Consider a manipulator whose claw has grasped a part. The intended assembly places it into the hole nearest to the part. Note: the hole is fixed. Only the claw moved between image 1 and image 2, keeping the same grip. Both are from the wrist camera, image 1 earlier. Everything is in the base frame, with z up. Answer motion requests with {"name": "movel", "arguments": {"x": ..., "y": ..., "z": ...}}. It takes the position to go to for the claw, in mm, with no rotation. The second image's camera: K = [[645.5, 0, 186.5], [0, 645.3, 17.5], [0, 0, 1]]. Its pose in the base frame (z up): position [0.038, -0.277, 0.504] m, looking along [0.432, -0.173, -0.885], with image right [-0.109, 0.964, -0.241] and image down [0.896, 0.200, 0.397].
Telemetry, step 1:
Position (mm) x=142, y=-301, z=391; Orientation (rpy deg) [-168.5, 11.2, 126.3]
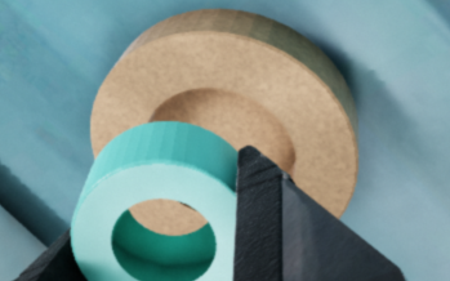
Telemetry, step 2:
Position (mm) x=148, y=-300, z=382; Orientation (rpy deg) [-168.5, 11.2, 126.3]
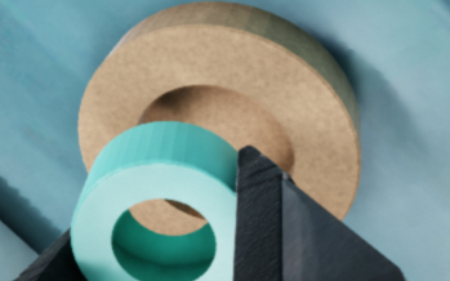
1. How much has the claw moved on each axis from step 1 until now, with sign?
x=6, y=1, z=-9

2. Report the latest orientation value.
[-168.5, 11.2, 126.3]

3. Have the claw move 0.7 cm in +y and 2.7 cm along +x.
{"name": "movel", "arguments": {"x": 175, "y": -293, "z": 382}}

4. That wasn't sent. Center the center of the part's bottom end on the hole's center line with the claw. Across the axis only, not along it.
{"name": "movel", "arguments": {"x": 149, "y": -294, "z": 382}}
